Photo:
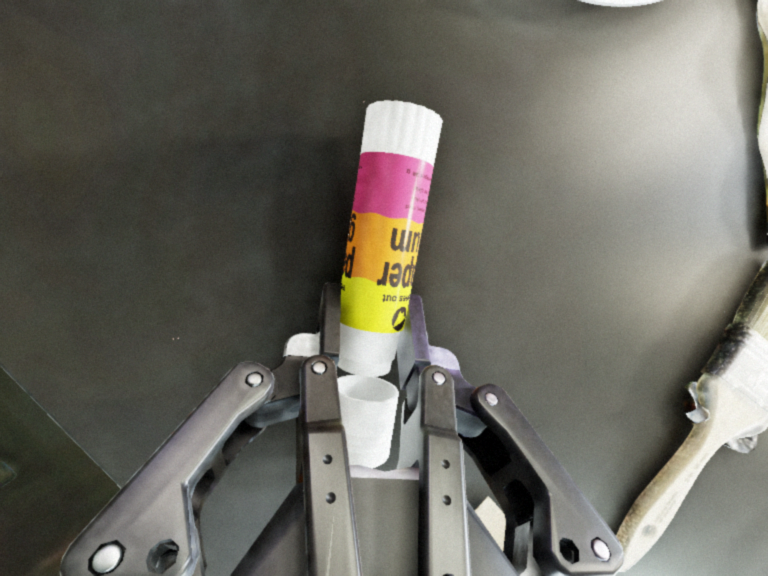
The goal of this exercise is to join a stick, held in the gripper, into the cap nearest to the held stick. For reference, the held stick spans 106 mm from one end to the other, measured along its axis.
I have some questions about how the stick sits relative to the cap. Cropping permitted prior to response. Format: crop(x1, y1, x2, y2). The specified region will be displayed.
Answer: crop(240, 140, 540, 440)
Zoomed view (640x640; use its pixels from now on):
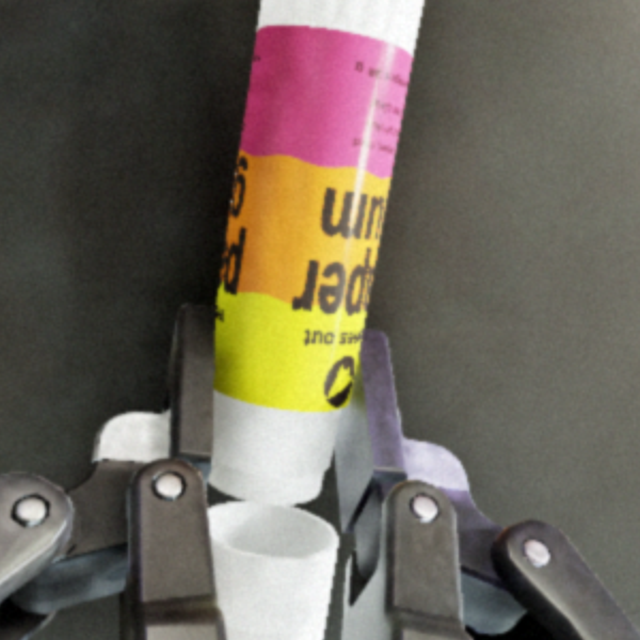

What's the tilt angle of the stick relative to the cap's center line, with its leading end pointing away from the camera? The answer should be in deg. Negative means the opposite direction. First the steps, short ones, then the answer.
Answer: If it were straight, the stick would be seen about 71° from end-on
It's seen about 68° from end-on
Its rear end leans 71 - 68 = 3° toward the camera, so its leading end points away from the camera
Final answer: 3

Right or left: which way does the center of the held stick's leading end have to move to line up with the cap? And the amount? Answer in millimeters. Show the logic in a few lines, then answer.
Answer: Leading end at (262,481), cap at (267,527)
Gap along the axis ≈ 9.9 mm
Pushed straight in, it lands at (256,526)
Its miss has a component of 11.8 px left
Scale that way ≈ 4.73 px/mm
Offset = 11.8 / 4.73 = 2.5 mm
Final answer: Right, 2.5 mm

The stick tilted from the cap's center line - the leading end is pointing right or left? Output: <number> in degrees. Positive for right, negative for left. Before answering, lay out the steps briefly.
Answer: Leading end at (262,481)
50 mm back along its center line: (301,246)
If it were straight, that would be at (296,244)
The difference has a component of 5.8 px right
At about 4.97 px/mm, that's 5.8 / 4.97 = 1.2 mm
Its rear end leans asin(1.2 / 50) = 1° that way, so its leading end points left
Final answer: -1
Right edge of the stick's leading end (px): (320,490)
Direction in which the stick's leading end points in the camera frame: [-0.17, 0.97, 0.16]
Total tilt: 4°
